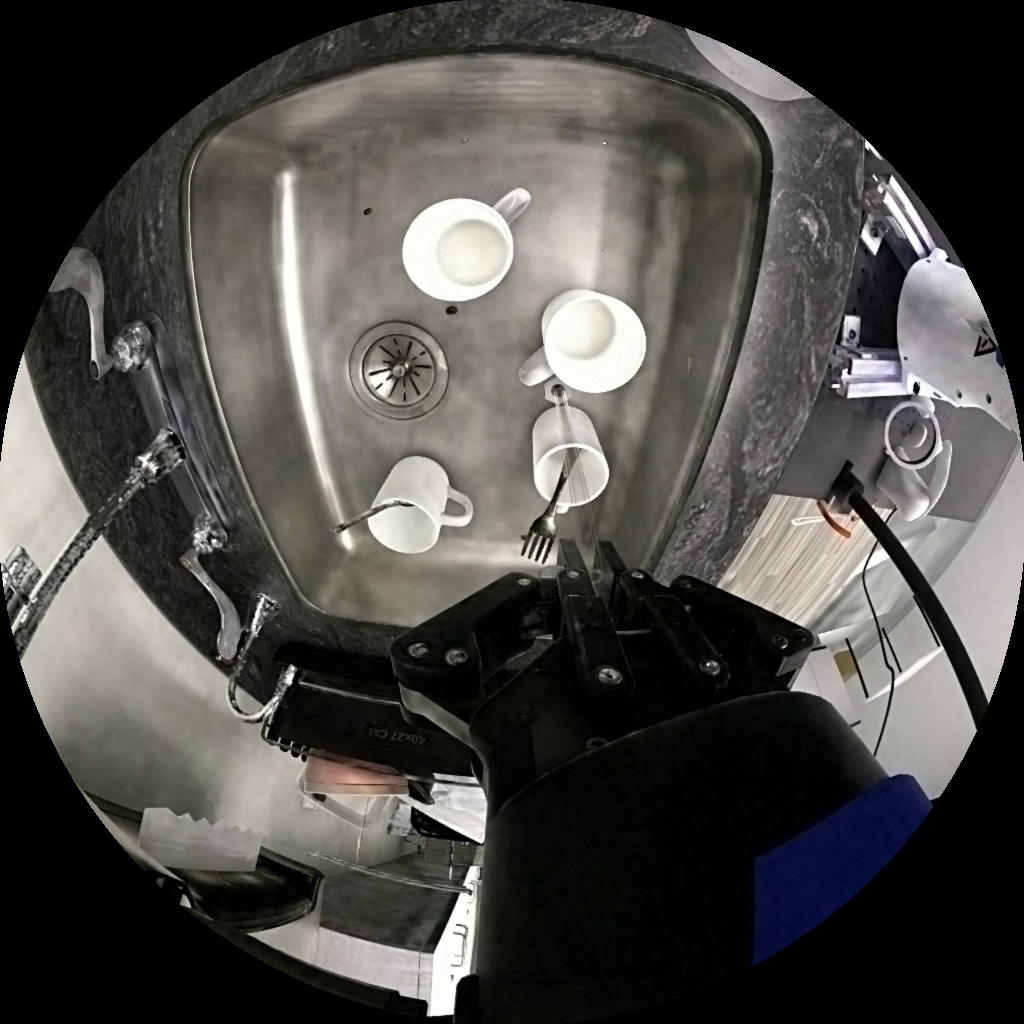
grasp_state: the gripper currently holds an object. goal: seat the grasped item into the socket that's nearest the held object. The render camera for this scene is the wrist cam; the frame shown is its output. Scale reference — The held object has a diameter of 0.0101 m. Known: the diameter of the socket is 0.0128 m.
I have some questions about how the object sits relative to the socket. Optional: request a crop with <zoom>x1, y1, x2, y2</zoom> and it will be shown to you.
<zoom>520, 340, 620, 440</zoom>
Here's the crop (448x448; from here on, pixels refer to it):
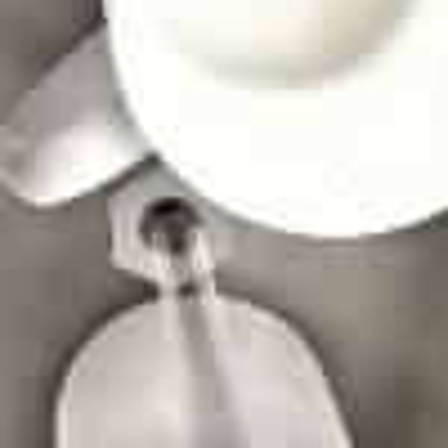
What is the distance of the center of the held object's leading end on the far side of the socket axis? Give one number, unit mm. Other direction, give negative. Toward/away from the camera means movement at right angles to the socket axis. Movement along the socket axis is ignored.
1.9
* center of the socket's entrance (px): (170, 227)
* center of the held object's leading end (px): (176, 238)
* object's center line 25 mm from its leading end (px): (186, 286)
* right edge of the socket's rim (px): (201, 220)
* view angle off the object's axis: 22°
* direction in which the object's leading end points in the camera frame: [0.04, -0.65, 0.76]
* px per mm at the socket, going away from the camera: 4.6
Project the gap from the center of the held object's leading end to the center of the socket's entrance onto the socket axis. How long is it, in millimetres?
Unclear from this far: probably 0 to 18 mm. A closer look would help.
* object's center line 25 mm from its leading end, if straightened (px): (187, 285)
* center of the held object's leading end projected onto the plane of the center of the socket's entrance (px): (175, 235)
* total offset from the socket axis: 1.9 mm
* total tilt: 1°
